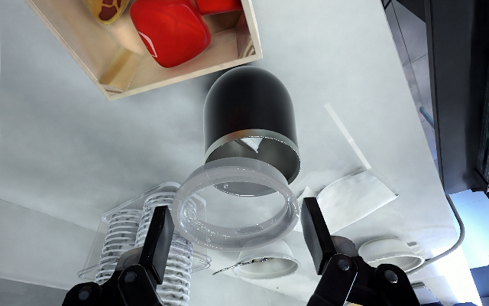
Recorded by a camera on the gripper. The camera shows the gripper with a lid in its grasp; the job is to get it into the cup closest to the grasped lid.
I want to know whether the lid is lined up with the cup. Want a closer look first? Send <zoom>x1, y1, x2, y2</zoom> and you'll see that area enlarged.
<zoom>80, 30, 320, 270</zoom>
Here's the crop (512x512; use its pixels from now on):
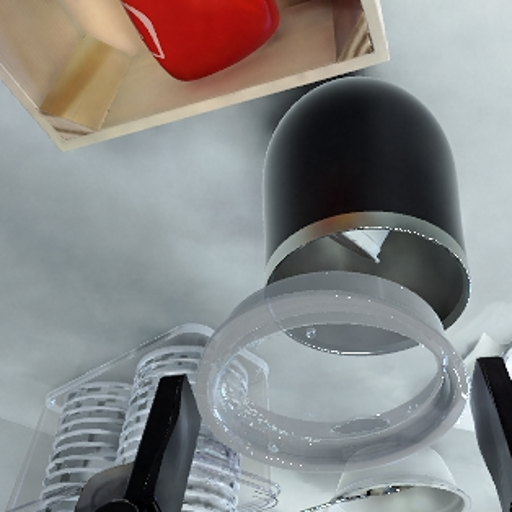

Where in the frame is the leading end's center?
(334, 357)

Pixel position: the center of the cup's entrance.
(367, 300)

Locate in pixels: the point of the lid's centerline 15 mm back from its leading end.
(335, 397)

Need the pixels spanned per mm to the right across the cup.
2.6

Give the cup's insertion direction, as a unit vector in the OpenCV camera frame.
[-0.03, -0.74, 0.67]

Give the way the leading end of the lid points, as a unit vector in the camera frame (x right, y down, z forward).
[-0.04, -0.64, 0.77]

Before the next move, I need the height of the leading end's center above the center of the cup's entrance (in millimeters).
35.2

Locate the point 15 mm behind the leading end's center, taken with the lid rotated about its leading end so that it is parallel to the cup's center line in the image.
(334, 401)

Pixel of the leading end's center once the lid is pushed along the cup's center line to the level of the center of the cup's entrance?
(332, 272)

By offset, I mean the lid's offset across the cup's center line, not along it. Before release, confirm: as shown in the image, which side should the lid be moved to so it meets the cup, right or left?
Right

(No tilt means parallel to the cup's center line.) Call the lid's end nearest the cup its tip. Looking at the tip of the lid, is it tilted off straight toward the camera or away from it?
Away

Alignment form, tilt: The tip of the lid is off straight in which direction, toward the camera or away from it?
The tip is off straight by 8° away from the camera.

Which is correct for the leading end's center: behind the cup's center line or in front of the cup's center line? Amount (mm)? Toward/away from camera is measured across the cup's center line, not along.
17.2 mm in front

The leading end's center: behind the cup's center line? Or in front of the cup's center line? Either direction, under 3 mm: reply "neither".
in front

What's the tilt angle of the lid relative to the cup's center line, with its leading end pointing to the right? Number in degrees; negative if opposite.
-1
